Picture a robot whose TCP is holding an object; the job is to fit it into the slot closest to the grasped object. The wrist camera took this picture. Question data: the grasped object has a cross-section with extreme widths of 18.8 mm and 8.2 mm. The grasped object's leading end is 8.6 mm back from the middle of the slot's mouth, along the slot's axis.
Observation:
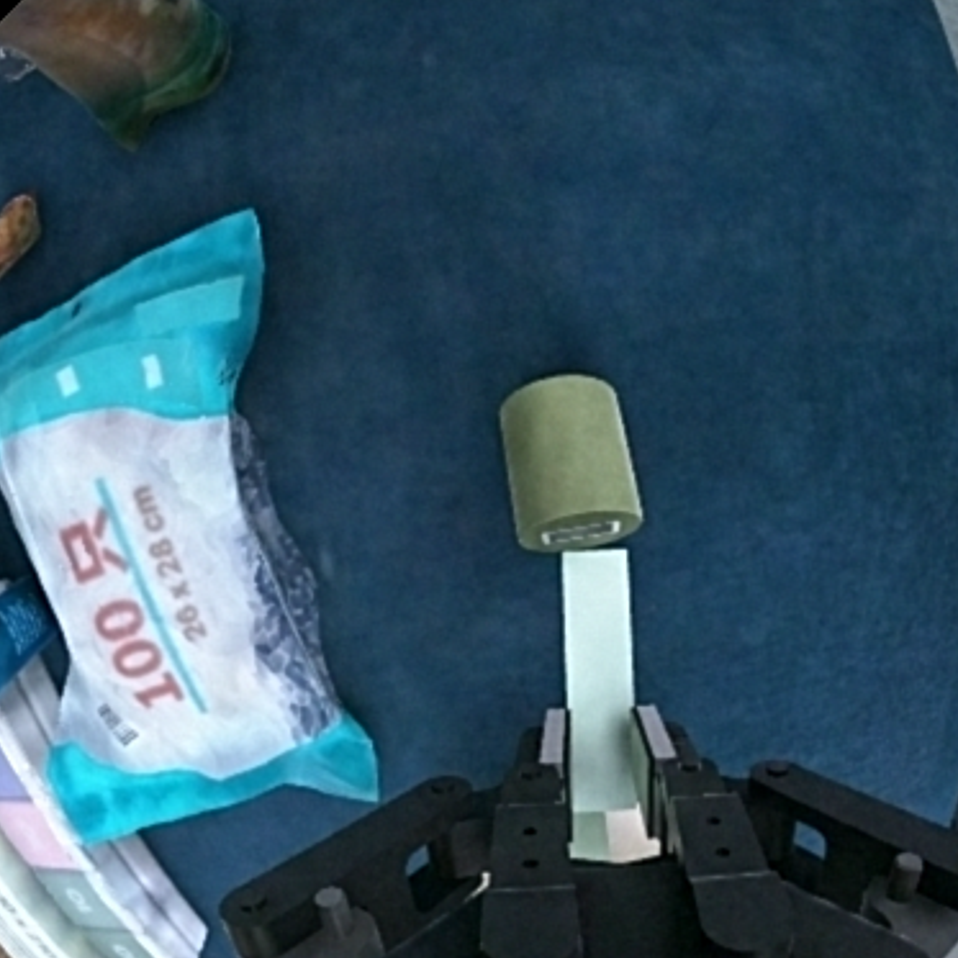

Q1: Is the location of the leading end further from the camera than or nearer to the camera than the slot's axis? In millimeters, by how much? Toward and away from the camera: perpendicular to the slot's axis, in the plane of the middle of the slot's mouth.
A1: Hard to tell from this view: probably between 9.0 mm nearer and 4.0 mm further. I'd look again from closer, or from another side.
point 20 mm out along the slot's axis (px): x=592, y=594
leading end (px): x=594, y=554
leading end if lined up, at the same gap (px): x=585, y=558
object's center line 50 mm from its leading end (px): x=600, y=721
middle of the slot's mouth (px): x=581, y=532
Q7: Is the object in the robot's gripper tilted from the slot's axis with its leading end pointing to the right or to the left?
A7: right
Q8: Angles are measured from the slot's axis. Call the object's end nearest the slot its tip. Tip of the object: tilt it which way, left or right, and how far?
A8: 8° to the left
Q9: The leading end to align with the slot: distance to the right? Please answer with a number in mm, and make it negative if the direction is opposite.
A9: -2.7
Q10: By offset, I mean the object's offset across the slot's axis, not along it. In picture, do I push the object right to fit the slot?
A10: No
